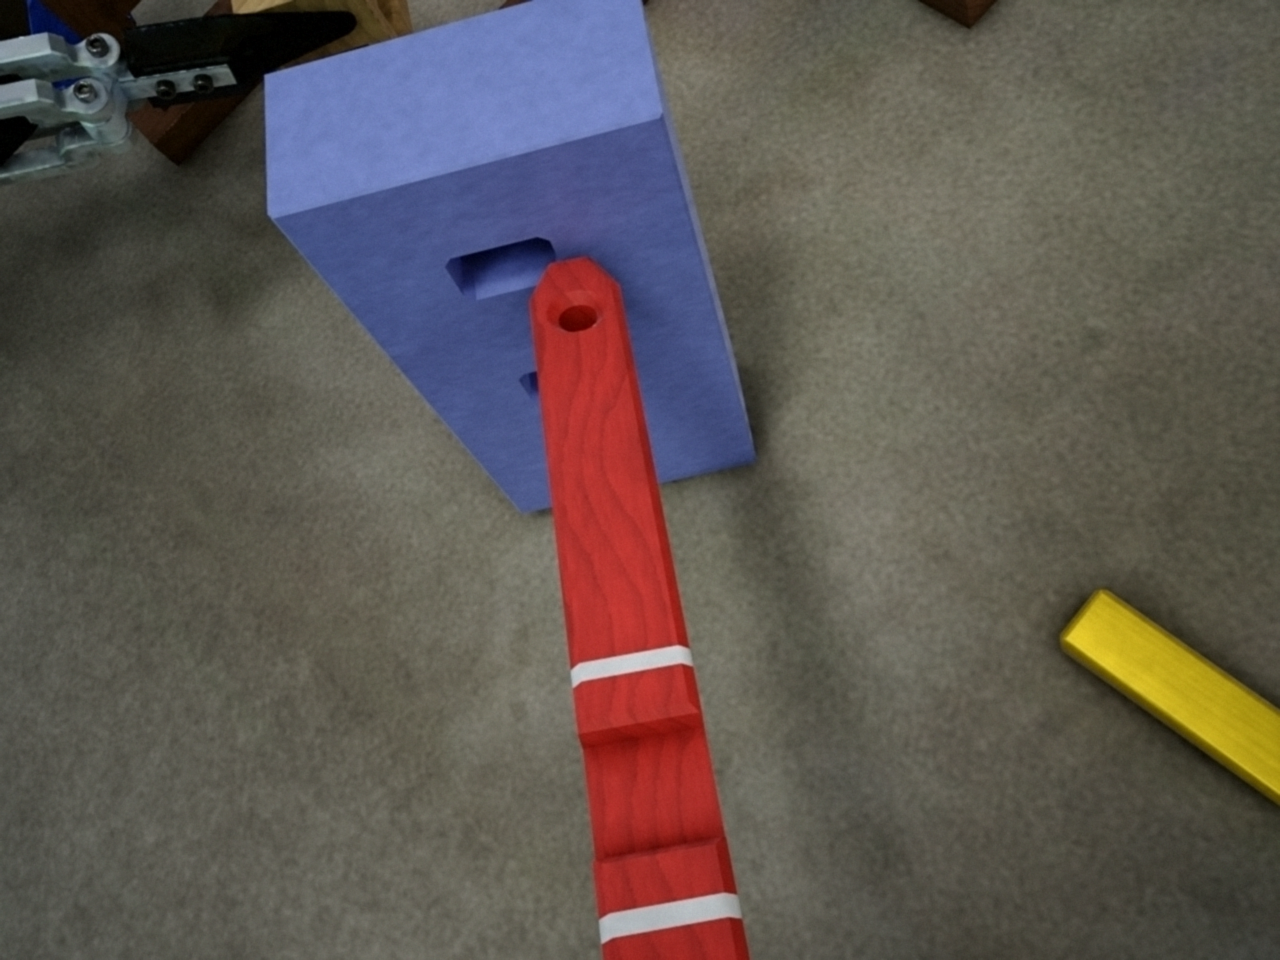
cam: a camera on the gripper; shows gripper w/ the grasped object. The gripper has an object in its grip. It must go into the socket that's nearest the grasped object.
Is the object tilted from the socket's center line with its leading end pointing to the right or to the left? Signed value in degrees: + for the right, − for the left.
0

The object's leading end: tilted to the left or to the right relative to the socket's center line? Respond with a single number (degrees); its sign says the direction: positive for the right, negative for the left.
0

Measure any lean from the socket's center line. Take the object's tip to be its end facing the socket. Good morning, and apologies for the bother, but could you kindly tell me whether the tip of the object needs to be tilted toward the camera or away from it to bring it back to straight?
Toward

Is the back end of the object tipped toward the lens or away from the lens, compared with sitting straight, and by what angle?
Toward the lens, 16°

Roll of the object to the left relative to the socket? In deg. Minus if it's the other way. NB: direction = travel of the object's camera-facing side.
-7

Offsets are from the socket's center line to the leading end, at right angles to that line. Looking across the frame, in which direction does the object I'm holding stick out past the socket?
To the right.

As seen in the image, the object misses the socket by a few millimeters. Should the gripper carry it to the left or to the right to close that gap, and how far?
To the left, 13.3 mm
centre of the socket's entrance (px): (505,269)
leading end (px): (572,277)
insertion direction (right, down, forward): [-0.15, -0.90, 0.40]
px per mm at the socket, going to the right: 4.9
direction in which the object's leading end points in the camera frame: [-0.14, -0.75, 0.64]
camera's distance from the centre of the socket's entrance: 24.0 cm
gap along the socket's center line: 4.0 mm
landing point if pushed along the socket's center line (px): (570,261)
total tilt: 16 deg
